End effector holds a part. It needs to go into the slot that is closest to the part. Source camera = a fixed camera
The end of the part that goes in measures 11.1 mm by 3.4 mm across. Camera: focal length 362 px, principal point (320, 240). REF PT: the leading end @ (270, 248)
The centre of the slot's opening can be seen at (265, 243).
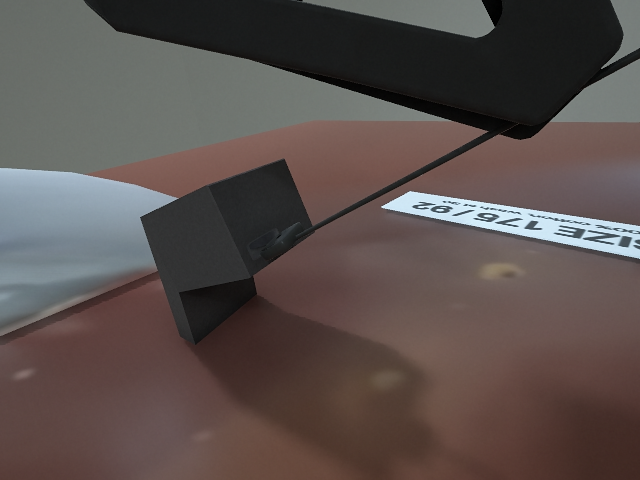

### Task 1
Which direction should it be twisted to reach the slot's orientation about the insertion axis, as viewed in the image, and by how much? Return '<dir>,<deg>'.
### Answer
clockwise,10.1
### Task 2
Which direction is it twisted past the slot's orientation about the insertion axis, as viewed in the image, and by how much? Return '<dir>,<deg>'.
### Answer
counterclockwise,10.1
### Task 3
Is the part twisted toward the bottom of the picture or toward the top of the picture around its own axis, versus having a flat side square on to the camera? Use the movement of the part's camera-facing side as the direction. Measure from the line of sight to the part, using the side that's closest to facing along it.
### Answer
Down
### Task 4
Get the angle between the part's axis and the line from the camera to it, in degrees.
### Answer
41.2°
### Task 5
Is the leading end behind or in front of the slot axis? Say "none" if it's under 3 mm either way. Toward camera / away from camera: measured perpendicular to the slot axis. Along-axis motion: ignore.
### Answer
none
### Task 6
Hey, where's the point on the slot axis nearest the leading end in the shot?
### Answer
(268, 242)
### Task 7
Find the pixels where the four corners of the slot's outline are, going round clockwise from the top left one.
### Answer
(248, 244), (274, 228), (280, 242), (254, 259)
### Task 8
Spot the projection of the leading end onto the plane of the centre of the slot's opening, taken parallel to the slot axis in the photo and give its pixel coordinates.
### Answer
(266, 248)
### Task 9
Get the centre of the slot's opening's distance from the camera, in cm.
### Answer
10.5 cm
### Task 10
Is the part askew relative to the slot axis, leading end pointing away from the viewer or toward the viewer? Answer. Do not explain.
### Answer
Away
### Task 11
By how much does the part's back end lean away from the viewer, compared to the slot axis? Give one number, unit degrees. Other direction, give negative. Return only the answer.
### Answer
-5.0
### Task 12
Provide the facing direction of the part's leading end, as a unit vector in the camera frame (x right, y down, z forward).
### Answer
[-0.67, 0.33, 0.66]
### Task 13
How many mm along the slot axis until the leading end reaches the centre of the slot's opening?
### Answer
1.5 mm
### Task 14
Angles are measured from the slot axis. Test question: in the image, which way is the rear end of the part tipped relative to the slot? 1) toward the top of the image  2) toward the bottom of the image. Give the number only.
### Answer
1
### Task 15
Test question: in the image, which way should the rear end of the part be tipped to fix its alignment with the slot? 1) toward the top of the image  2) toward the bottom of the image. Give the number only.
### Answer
2
